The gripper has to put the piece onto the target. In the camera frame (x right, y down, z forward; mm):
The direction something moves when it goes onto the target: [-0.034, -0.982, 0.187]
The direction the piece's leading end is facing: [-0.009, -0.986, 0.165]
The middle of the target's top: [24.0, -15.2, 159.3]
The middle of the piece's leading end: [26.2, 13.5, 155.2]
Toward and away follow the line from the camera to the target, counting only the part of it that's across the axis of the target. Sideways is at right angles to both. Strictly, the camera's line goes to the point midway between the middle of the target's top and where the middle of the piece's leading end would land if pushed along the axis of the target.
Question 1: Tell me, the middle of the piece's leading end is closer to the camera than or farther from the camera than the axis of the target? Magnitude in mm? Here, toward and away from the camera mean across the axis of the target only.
farther, 1.5 mm
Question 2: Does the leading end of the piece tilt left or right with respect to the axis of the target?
right
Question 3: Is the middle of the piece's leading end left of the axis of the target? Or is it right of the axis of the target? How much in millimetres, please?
right, 1.0 mm
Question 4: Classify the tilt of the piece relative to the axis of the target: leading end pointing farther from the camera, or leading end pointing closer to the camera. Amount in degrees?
closer, 1 degree
